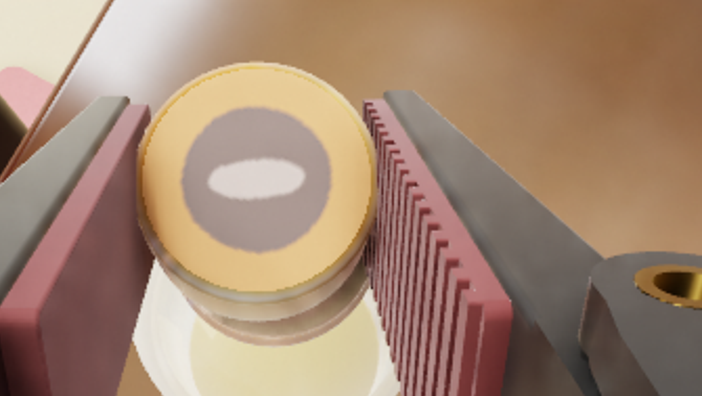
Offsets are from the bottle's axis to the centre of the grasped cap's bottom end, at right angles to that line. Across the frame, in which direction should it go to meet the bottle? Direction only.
right
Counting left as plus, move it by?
-1.9 mm
